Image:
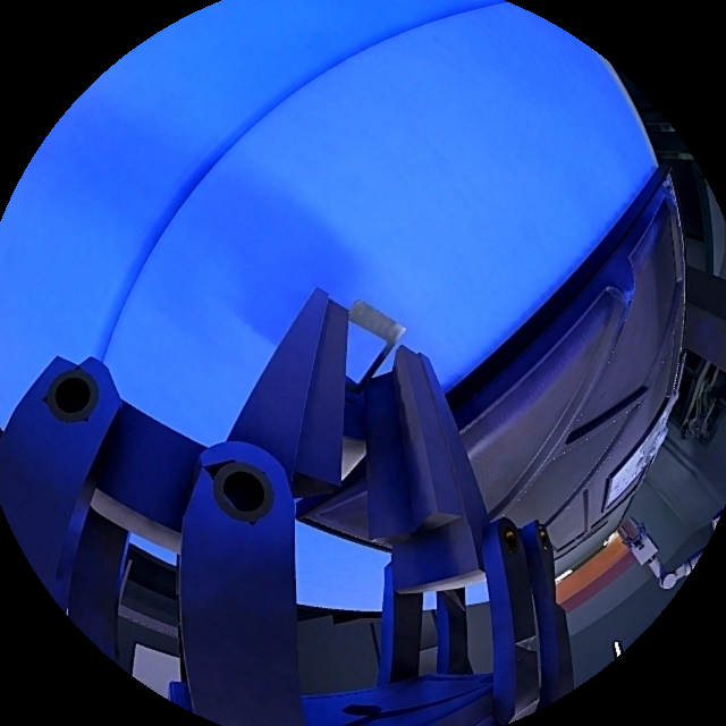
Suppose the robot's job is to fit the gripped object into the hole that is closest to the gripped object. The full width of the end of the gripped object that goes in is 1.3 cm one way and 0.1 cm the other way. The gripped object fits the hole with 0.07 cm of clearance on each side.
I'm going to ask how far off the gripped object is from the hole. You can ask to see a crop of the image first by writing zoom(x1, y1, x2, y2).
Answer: zoom(300, 320, 420, 440)
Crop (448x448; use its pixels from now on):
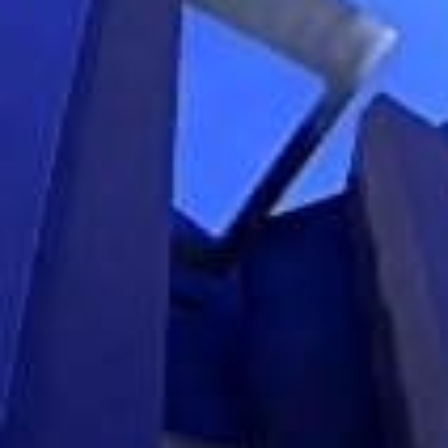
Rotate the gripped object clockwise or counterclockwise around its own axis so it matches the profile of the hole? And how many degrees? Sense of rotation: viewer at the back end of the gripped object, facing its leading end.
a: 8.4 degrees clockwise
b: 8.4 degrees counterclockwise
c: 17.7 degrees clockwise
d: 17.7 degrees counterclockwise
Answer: c
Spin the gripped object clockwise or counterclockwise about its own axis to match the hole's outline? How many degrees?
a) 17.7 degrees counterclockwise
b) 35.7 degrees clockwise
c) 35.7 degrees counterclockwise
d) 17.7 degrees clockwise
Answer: d
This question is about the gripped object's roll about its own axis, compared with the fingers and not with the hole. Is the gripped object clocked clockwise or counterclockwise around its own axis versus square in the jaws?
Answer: counterclockwise
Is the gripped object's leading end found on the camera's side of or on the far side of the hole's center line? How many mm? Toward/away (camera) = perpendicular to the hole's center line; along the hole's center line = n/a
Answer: 2.6 mm to the far side
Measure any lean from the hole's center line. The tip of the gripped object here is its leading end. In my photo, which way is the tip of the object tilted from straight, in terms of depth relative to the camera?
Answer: Toward the camera
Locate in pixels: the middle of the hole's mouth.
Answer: x=131, y=276
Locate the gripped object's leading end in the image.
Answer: x=168, y=260
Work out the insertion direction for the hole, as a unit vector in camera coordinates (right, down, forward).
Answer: [-0.55, 0.78, 0.29]
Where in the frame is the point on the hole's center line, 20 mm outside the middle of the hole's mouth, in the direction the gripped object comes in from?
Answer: x=252, y=100
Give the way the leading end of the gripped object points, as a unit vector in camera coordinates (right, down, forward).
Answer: [-0.56, 0.80, 0.24]
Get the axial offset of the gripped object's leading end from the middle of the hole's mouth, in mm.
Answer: 2.3
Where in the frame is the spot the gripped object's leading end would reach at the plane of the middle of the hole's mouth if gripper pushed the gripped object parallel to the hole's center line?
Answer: x=155, y=278
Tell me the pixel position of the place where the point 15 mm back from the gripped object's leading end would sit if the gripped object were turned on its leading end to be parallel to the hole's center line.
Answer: x=257, y=132
